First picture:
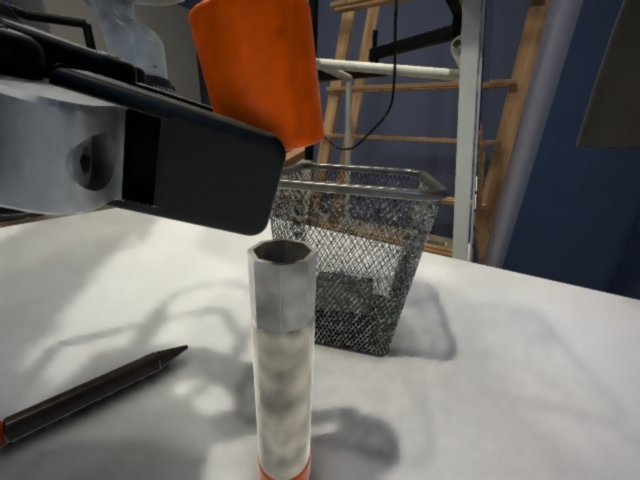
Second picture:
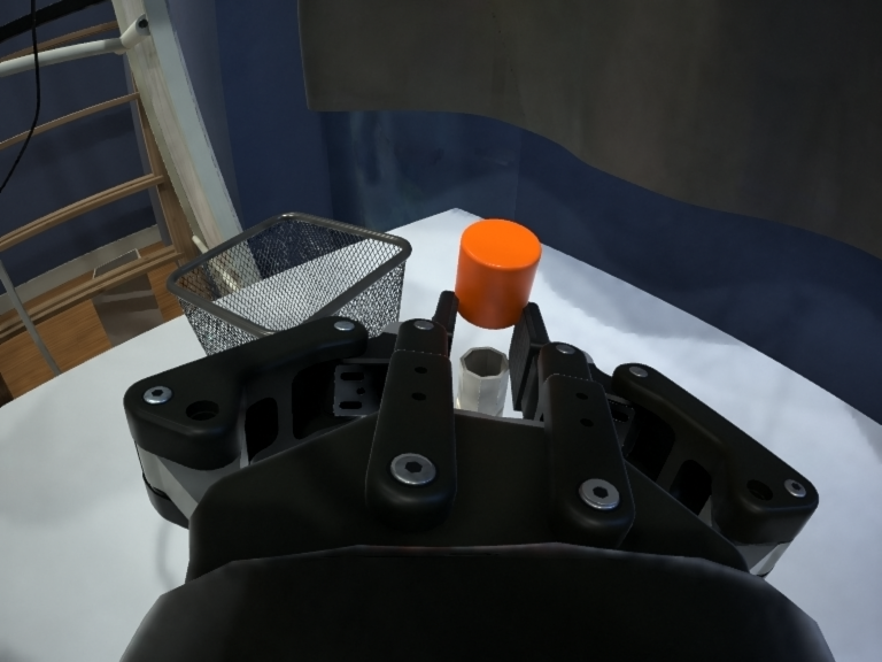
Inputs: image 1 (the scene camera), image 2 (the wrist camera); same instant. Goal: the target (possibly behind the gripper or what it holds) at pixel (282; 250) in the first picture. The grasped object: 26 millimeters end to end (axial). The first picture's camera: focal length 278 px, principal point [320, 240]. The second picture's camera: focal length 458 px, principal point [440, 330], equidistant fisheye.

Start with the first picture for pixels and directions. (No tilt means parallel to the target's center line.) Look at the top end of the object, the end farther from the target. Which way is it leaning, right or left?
Left
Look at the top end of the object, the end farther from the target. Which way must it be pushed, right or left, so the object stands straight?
Right
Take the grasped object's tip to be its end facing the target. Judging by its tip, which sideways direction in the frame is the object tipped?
Right
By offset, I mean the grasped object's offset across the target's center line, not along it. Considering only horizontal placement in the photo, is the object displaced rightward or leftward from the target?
It's displaced leftward.
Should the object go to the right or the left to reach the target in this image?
The right
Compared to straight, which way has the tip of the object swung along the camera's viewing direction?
Away from the camera
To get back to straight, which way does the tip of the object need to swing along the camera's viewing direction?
Toward the camera
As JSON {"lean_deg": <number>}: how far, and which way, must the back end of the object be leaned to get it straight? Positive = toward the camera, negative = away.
{"lean_deg": -4.6}
